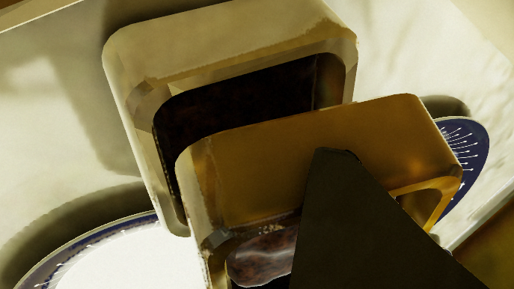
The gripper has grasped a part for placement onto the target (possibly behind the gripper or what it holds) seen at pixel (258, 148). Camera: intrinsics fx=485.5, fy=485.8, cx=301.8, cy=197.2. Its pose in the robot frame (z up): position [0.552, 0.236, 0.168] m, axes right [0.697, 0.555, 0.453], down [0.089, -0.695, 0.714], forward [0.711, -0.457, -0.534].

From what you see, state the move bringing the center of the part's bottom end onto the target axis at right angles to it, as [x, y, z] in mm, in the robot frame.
[-11.6, 0.4, 0.0]
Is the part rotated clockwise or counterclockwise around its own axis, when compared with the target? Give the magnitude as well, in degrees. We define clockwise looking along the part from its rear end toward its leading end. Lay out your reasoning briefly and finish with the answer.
Across its leading end, its midline runs from (190, 207) to (389, 155)
Matched to the target, that would run from (190, 207) to (389, 155)
So it's rolled about 0°
So: 0°
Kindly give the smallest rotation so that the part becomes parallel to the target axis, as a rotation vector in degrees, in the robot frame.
[-10, 1, 0]
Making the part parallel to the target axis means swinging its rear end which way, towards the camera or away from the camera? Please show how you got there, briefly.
If it were straight, the part would be seen about 56° from end-on
It's seen about 61° from end-on
Its rear end leans 61 - 56 = 5° away from the camera, so its leading end points towards the camera
So: Towards
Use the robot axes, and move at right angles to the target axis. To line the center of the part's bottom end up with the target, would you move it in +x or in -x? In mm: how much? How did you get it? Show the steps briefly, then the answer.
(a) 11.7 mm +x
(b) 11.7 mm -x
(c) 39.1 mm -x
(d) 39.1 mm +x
Move right ≈ -6.1 mm, along [0.55, 0.84, 0.00]
Move away from the camera ≈ -9.9 mm, along [0.84, -0.55, 0.00]
x: -6.1 × 0.55 + -9.9 × 0.84 = -11.7 mm
So: b
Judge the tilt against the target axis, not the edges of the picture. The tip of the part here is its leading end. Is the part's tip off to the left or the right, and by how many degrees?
The right, 9°
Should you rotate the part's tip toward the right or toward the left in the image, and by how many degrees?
Toward the left, 9°
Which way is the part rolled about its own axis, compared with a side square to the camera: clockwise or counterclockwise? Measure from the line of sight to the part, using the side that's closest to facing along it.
Clockwise
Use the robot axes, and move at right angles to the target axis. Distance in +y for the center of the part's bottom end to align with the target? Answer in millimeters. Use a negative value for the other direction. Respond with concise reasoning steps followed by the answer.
Move right ≈ -6.1 mm, along [0.55, 0.84, 0.00]
Move away from the camera ≈ -9.9 mm, along [0.84, -0.55, 0.00]
y: -6.1 × 0.84 + -9.9 × -0.55 = 0.3 mm
So: +0.3
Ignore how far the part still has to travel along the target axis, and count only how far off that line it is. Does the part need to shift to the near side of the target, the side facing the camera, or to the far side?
near
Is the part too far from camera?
Yes
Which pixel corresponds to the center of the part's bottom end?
(294, 179)
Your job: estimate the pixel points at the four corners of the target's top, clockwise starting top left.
(119, 94), (365, 26), (341, 182), (172, 247)
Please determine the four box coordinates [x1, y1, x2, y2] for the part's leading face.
[174, 84, 418, 253]
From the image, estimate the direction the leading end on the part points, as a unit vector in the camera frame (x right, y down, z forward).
[-0.34, -0.82, 0.46]
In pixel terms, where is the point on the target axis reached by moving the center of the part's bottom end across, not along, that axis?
(274, 175)
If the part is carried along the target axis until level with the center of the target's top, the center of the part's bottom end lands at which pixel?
(278, 153)
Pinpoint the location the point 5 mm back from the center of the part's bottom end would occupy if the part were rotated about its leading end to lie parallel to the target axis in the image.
(300, 188)
